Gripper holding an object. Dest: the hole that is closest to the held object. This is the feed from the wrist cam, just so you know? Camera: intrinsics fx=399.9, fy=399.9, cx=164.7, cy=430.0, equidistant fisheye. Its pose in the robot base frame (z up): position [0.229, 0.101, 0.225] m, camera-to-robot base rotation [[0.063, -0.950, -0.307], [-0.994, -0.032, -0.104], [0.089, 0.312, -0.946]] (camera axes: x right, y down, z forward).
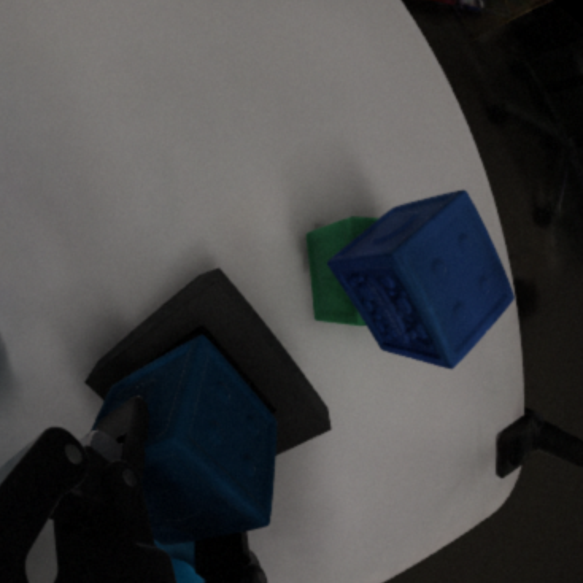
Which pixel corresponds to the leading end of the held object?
[193, 401]
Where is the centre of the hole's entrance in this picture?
[195, 397]
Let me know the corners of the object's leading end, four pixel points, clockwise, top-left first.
[110, 384], [203, 330], [278, 419], [186, 453]
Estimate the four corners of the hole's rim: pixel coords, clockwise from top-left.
[116, 385], [202, 323], [277, 411], [190, 456]
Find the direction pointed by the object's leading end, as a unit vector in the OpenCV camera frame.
[0.22, -0.74, 0.63]
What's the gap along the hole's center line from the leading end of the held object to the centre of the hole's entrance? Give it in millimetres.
12.5 mm
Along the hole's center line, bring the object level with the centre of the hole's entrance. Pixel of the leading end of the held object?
[197, 385]
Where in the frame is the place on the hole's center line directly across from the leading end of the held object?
[191, 414]
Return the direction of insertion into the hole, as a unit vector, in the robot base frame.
[0.40, -0.26, -0.88]
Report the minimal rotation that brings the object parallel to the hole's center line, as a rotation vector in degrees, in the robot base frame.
[1, 8, -2]
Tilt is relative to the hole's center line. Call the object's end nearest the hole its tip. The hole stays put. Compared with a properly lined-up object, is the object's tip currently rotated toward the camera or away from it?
The tip is rotated 7.8° toward the camera.
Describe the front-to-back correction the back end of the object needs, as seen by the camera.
Leaning toward the camera
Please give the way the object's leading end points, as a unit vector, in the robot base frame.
[0.52, -0.27, -0.81]
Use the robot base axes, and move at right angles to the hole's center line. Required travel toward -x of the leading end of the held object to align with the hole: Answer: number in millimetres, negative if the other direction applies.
6.6
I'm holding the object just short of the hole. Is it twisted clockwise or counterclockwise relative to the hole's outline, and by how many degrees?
Clockwise, 2.9 degrees.
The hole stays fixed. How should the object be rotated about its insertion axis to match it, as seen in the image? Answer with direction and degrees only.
counterclockwise 2.9 degrees
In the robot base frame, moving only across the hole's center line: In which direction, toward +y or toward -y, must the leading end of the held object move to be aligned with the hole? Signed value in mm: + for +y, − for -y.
0.0
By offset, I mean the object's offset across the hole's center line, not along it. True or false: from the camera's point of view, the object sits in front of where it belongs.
True
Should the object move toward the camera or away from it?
away
